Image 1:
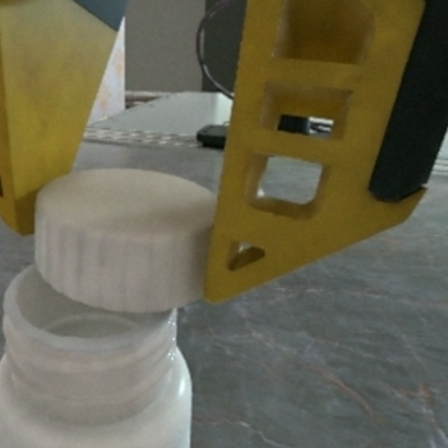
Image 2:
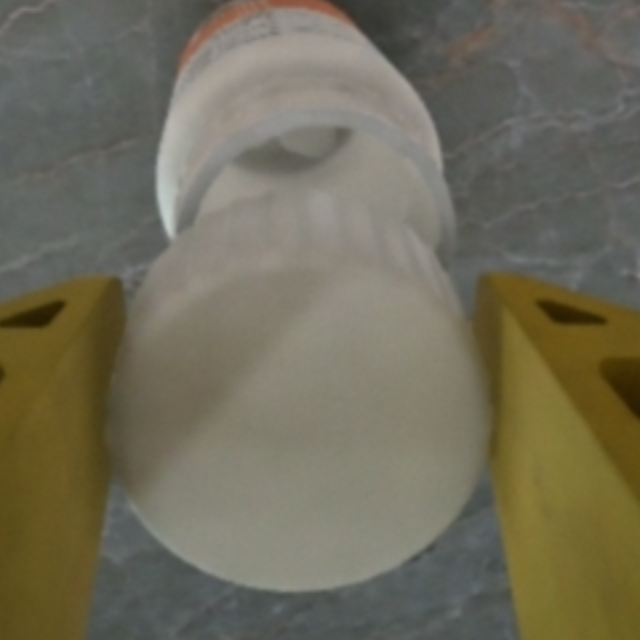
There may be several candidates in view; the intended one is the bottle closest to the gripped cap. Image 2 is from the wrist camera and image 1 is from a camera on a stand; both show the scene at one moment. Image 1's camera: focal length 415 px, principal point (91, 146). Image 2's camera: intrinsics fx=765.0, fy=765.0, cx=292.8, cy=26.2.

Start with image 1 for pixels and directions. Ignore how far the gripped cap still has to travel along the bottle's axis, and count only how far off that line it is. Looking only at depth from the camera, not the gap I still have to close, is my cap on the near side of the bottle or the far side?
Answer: It's on the far side.
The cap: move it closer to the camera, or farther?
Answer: Closer
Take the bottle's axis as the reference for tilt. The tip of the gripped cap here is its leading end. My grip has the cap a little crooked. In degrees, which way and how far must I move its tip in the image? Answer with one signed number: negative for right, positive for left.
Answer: -3°
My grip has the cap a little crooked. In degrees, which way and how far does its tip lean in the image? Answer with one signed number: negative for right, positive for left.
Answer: 3°
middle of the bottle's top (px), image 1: (88, 288)
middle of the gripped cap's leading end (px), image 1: (125, 255)
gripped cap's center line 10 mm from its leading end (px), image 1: (127, 215)
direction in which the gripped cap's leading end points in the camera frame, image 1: [-0.03, 0.97, 0.26]
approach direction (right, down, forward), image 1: [0.02, 0.97, 0.24]
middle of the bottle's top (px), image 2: (318, 245)
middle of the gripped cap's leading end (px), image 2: (296, 347)
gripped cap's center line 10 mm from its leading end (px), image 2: (298, 401)
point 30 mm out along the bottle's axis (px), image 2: (356, 406)
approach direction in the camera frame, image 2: [-0.08, -0.18, 0.98]
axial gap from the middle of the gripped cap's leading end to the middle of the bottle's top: 2.7 mm
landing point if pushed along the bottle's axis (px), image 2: (294, 334)
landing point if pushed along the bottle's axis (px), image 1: (125, 265)
